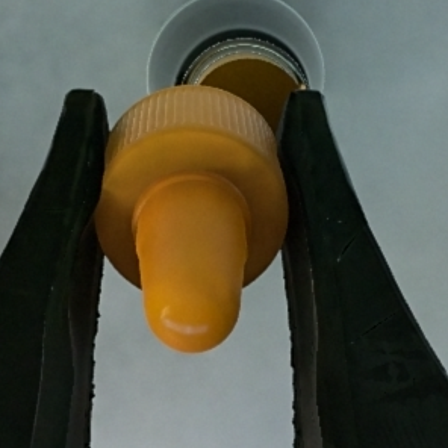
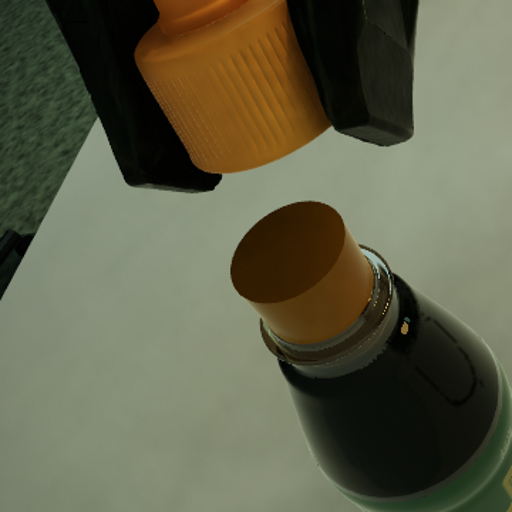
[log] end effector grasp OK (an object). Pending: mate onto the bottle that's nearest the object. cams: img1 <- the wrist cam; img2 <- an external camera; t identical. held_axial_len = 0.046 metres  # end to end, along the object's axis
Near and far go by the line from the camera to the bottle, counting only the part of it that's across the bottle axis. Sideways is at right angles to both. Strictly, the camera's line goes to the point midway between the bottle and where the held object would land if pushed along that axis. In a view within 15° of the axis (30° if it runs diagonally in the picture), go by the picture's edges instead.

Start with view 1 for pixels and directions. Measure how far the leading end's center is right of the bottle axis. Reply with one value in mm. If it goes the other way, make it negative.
-11.7
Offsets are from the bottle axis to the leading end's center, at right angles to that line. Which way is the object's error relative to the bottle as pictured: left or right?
Left
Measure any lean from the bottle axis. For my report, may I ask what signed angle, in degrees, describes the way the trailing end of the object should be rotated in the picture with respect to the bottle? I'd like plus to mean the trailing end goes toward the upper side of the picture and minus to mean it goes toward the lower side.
+10°
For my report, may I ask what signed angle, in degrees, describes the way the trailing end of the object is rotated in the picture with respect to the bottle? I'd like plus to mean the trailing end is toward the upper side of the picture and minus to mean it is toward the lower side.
-10°
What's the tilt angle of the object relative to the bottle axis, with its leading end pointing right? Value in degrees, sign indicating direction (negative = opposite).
-2
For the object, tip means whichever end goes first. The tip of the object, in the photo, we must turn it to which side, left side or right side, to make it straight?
right
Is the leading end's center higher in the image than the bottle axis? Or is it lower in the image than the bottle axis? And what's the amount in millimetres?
4.4 mm lower
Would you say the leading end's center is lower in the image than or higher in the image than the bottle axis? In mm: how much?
4.4 mm lower
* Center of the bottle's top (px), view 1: (247,116)
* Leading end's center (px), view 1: (191,168)
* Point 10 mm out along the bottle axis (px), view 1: (250,125)
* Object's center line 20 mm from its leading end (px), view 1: (192,223)
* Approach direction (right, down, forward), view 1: [0.01, -0.12, 0.99]
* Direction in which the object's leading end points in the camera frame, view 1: [-0.02, -0.28, 0.96]
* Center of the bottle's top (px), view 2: (286,250)
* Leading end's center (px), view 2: (275,115)
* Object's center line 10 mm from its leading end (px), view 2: (246,62)
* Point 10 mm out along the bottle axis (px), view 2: (262,218)
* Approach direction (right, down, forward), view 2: [0.40, 0.57, 0.72]
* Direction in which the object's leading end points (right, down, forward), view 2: [0.40, 0.69, 0.60]
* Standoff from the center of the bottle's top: 28.5 mm
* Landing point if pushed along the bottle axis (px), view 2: (342,222)
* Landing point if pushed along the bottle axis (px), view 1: (193,136)
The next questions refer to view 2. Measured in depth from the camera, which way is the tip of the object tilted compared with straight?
Toward the camera
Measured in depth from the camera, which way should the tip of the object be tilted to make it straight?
Away from the camera
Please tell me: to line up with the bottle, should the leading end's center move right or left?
Left
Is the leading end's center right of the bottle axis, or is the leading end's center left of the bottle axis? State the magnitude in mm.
12.2 mm right
